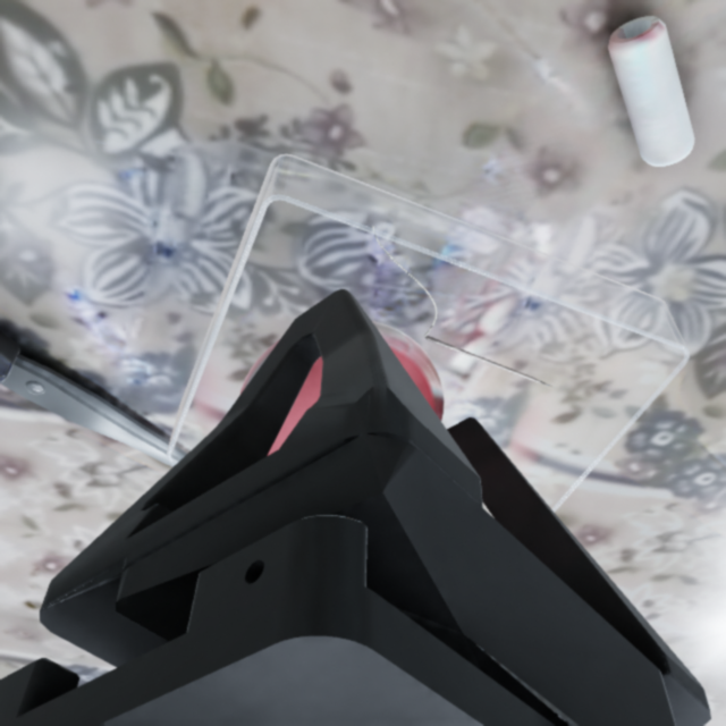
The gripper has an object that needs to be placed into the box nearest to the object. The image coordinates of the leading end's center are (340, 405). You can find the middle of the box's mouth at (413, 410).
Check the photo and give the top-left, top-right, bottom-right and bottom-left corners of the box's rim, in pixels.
(270, 194), (691, 353), (510, 558), (167, 461)
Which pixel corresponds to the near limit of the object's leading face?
(334, 317)
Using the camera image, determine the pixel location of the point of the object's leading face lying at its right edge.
(439, 394)
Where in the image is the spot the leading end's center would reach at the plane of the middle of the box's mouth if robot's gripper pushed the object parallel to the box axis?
(341, 388)
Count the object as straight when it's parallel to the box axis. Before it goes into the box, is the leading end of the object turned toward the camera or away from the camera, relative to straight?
away
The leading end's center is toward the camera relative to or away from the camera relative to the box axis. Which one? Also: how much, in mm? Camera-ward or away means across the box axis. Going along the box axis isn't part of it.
7.4 mm toward
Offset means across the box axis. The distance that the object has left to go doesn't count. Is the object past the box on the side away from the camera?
No
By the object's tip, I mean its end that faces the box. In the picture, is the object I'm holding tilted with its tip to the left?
Yes
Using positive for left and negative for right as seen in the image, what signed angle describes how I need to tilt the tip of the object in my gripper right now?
-10°
